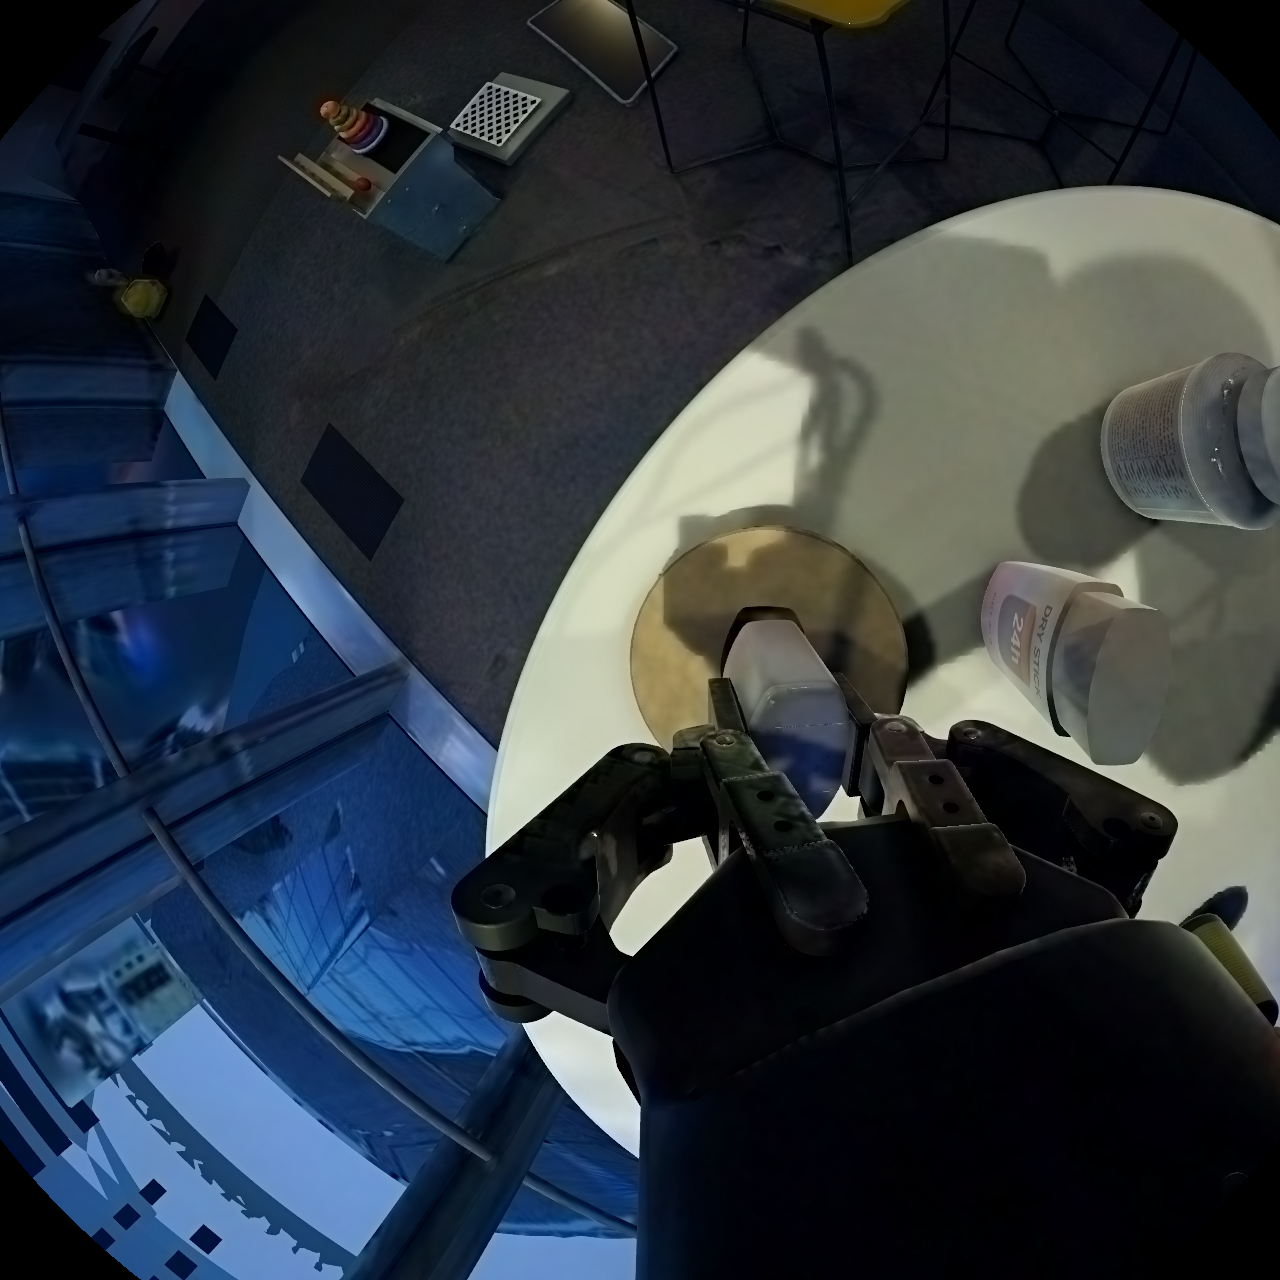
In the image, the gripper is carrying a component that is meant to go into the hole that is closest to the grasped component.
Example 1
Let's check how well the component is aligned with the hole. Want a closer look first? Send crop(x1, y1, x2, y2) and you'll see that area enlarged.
crop(620, 470, 930, 780)
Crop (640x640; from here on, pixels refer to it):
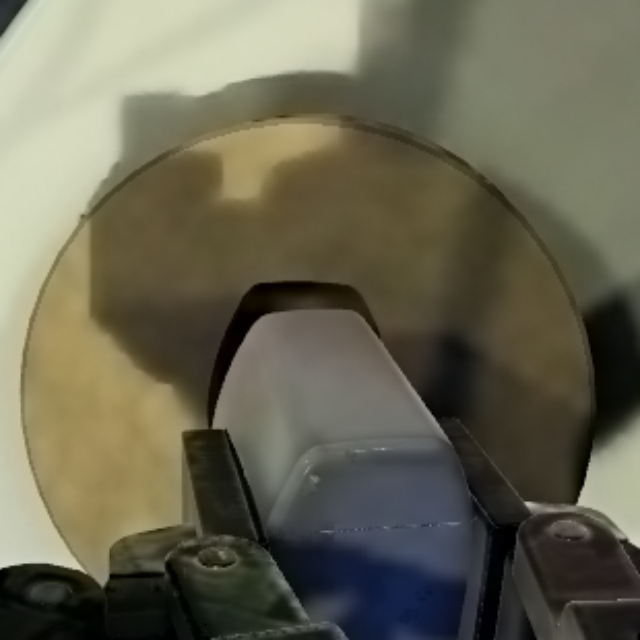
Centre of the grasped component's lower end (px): [302, 443]
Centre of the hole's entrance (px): [301, 419]
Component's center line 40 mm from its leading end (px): [361, 596]
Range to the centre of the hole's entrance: 20.4 cm
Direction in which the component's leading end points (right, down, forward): [0.01, -0.41, 0.91]
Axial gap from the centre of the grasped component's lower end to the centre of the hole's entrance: 22.8 mm
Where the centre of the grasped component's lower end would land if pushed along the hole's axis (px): [314, 404]
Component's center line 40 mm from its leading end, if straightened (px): [271, 542]
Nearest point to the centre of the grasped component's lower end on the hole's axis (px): [287, 460]
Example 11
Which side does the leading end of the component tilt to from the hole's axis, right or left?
Left
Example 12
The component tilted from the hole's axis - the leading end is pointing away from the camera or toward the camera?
Toward
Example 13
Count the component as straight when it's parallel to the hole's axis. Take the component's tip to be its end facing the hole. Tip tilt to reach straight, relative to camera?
7° away from the camera.
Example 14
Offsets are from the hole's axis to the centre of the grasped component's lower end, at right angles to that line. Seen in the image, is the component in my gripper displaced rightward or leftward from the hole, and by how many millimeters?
Rightward, 1.5 mm
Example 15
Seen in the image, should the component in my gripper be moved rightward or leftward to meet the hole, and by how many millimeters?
Leftward, 1.5 mm
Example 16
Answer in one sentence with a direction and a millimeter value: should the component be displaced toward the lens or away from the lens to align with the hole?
It should be displaced 3.3 mm away from the lens.
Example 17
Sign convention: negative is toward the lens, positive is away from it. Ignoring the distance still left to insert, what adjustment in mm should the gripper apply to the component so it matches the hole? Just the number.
3.3
